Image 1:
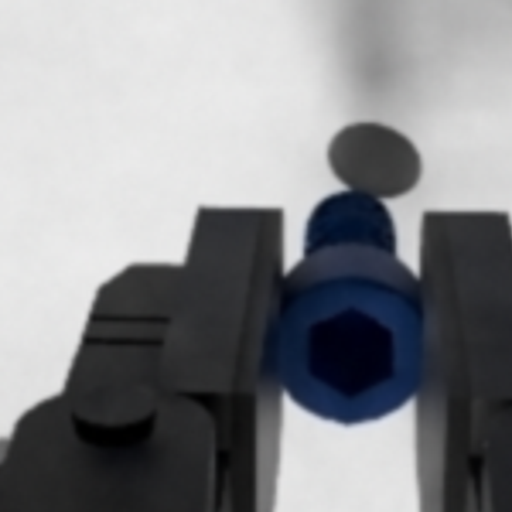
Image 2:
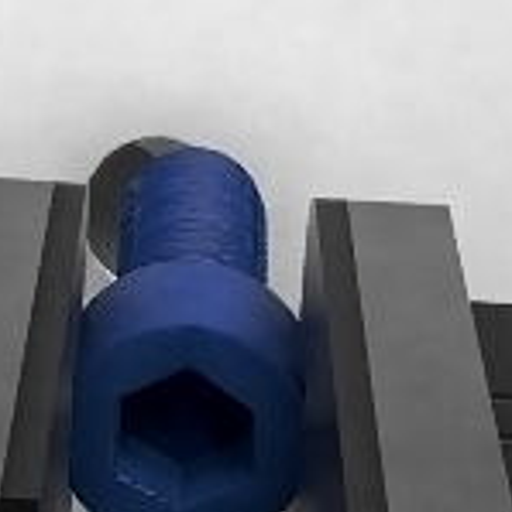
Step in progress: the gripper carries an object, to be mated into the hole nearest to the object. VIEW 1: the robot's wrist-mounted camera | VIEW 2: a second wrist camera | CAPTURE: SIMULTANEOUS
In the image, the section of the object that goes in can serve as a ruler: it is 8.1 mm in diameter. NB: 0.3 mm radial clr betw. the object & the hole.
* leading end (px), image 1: [350, 230]
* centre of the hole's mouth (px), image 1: [374, 161]
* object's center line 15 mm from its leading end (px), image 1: [350, 290]
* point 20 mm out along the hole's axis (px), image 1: [322, 304]
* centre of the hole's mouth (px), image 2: [156, 213]
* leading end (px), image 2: [194, 213]
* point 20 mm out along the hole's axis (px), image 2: [239, 225]
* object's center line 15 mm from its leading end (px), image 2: [189, 325]
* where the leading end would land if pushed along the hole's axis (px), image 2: [156, 207]
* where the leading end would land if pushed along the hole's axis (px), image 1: [374, 164]
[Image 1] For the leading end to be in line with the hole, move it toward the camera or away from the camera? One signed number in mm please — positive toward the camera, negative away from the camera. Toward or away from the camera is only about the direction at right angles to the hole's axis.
0
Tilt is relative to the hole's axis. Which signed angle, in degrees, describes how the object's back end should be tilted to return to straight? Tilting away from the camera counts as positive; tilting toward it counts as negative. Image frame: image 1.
+25.2°
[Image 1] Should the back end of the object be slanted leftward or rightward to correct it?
It should be slanted leftward.
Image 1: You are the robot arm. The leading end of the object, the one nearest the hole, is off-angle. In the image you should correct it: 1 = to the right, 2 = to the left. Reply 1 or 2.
1
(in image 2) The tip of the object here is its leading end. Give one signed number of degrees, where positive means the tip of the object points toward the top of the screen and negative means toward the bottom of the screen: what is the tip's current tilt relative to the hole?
21.6
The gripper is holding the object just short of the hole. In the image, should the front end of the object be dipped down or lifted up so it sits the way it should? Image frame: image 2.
down
